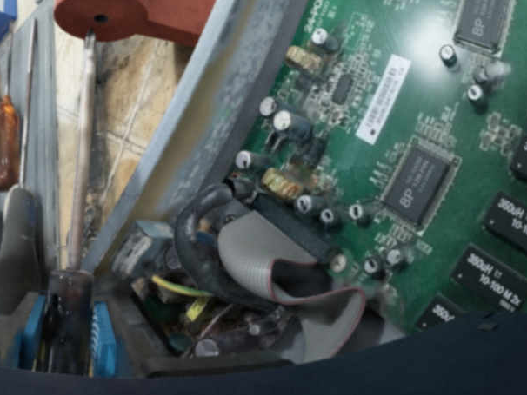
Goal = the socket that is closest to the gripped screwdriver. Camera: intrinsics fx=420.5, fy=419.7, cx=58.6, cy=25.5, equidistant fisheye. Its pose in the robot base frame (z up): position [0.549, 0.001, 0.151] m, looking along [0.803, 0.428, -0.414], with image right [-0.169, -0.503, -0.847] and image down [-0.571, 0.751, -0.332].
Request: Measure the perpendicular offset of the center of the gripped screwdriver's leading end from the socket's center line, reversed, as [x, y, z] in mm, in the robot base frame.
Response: [-2.1, -4.2, -1.3]

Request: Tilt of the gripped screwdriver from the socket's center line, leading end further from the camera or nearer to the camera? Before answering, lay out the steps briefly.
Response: If it were straight, the gripped screwdriver would be seen about 58° from end-on
It's seen about 62° from end-on
Its tail end leans 62 - 58 = 4° further from the camera, so its leading end points nearer to the camera
Answer: Nearer

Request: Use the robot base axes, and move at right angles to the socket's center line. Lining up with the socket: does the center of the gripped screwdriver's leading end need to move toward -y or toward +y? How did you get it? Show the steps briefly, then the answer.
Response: Move to the right ≈ 3.7 mm, along [-0.26, -0.52, -0.82]
Move further from the camera ≈ -3.1 mm, along [0.36, 0.73, -0.58]
y: 3.7 × -0.52 + -3.1 × 0.73 = -4.2 mm
Answer: -y

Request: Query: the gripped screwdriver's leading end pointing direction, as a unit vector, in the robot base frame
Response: [0.86, -0.50, 0.01]

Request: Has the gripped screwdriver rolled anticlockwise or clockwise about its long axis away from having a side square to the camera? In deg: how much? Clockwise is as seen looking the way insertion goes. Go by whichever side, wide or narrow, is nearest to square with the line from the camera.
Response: Can't tell exactly from this view: somewhere between 12 degrees clockwise and 22 degrees anticlockwise. I'd look again from closer, or from another side.

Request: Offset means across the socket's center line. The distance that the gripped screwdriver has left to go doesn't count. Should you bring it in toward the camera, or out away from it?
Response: In toward the camera

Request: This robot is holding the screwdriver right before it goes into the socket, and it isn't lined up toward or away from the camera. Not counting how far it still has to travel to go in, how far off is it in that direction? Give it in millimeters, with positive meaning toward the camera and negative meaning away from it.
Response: -3.1 mm

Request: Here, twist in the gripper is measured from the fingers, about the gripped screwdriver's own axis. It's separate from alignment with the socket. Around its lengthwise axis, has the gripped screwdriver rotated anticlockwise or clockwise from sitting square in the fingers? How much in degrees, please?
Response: Hard to tell from this view: somewhere between 12 degrees clockwise and 22 degrees anticlockwise. I'd look again from closer, or from another side.

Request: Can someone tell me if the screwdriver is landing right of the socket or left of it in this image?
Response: It's landing left of it.

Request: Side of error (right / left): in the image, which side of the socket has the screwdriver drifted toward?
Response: Left
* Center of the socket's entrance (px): [100, 18]
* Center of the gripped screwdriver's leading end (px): [91, 28]
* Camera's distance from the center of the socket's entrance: 17.8 cm
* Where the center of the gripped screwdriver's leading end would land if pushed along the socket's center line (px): [92, 22]
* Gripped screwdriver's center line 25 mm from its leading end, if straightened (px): [89, 81]
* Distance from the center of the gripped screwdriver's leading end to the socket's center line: 4.9 mm
